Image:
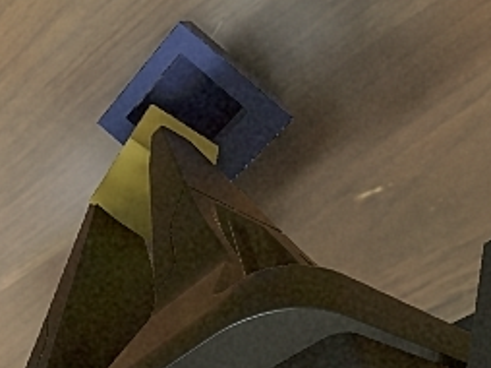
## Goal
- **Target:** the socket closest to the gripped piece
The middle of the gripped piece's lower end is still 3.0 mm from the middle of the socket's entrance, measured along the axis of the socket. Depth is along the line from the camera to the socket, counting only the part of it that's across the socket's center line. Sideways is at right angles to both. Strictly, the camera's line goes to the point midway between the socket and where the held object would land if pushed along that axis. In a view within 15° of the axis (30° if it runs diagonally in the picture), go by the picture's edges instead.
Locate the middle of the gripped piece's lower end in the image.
(165, 153)
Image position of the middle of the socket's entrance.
(185, 114)
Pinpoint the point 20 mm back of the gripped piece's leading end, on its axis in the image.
(150, 187)
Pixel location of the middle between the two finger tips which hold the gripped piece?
(139, 172)
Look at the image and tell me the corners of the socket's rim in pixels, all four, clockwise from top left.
(180, 52), (249, 111), (190, 174), (125, 117)
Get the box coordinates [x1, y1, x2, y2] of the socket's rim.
[125, 52, 249, 174]
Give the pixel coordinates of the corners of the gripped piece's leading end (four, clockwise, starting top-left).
(152, 102), (219, 146), (178, 199), (116, 159)
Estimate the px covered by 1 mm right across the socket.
3.2
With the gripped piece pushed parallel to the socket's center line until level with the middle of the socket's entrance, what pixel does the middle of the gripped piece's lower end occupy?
(167, 150)
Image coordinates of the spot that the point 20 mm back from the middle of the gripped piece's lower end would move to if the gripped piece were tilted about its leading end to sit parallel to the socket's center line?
(154, 176)
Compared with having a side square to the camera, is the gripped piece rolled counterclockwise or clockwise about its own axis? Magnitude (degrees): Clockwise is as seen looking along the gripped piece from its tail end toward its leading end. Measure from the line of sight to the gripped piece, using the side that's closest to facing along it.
clockwise, 9.8 deg
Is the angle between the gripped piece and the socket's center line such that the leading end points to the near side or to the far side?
near side
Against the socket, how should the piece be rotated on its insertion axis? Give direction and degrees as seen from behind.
Clockwise 7.2°
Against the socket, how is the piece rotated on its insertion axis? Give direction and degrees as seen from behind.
Anticlockwise 7.2°
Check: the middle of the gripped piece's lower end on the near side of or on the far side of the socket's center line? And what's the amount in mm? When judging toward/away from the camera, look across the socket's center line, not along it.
far side, 13 mm
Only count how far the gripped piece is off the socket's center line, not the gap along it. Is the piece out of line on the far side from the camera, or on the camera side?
On the far side from the camera, 13 mm.
